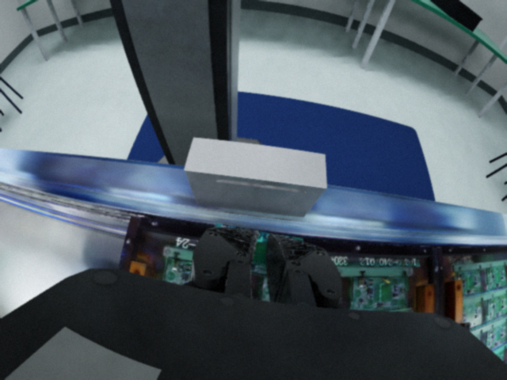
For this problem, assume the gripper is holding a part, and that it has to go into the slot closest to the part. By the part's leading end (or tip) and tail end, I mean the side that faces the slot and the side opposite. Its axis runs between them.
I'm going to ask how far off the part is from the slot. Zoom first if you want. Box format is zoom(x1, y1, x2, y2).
zoom(160, 120, 350, 310)
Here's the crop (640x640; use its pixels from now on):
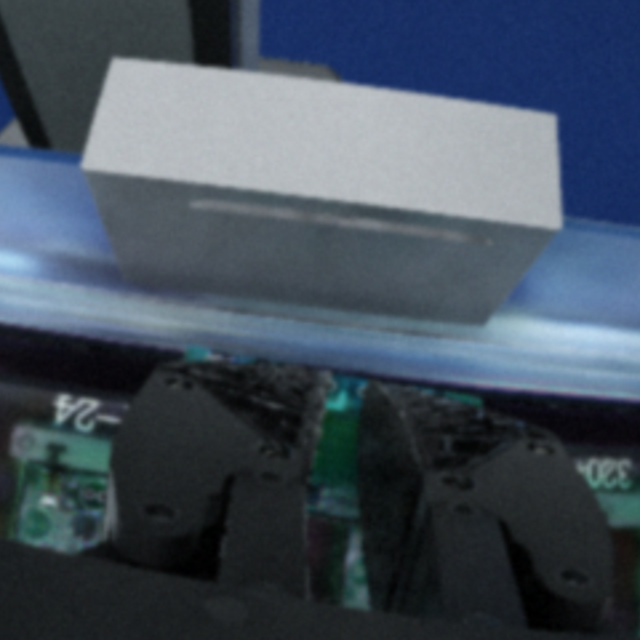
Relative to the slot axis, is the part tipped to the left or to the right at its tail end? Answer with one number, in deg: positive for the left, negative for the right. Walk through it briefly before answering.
Leading end at (335, 373)
30 mm back along its center line: (311, 507)
If it were straight, that would be at (320, 508)
The difference has a component of 9.6 px to the left
At about 4.81 px/mm, that's 9.6 / 4.81 = 2.0 mm
Its tail end leans asin(2.0 / 30) = 4° that way, so its leading end points to the right
Final answer: 4
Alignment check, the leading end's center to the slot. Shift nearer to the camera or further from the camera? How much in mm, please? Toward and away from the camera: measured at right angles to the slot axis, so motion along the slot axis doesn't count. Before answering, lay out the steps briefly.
Leading end at (335, 373), slot at (343, 220)
Gap along the axis ≈ 29.8 mm
Pushed straight in, it lands at (347, 250)
Its miss has a component of 28.7 px further from the camera
Scale that way ≈ 1.95 px/mm
Offset = 28.7 / 1.95 = 14.7 mm
Final answer: 14.7 mm nearer
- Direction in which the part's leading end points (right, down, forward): [0.17, -0.88, 0.45]
